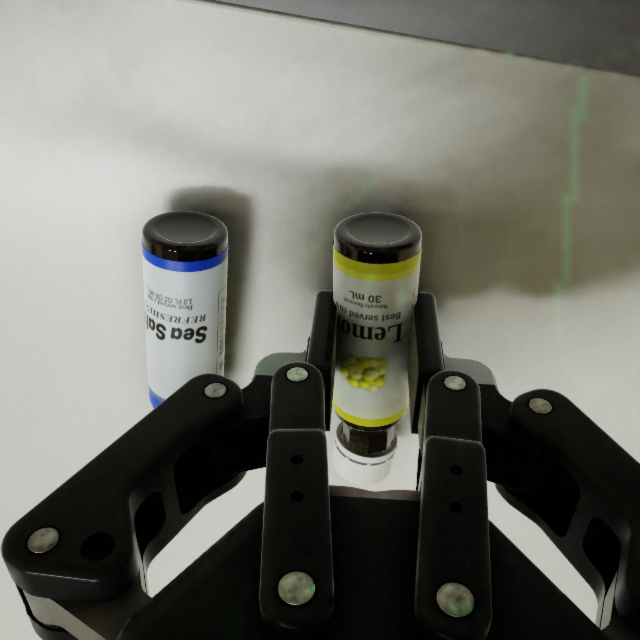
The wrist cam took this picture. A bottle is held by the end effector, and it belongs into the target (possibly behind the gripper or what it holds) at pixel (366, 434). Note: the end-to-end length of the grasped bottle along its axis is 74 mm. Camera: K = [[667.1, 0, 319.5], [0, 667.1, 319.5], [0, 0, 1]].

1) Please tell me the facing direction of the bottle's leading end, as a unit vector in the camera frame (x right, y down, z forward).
[0.01, 0.83, 0.55]
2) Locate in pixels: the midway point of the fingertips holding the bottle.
[373, 317]
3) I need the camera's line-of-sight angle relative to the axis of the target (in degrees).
47°
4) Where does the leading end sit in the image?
[368, 436]
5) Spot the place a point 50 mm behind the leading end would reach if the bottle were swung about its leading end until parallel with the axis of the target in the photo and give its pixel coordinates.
[394, 308]
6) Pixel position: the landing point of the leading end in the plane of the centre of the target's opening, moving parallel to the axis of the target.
[367, 441]
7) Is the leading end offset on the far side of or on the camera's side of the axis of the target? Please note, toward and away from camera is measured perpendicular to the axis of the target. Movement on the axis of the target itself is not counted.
Camera's side
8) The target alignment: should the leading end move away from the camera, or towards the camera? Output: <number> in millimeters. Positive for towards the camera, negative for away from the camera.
-3.0
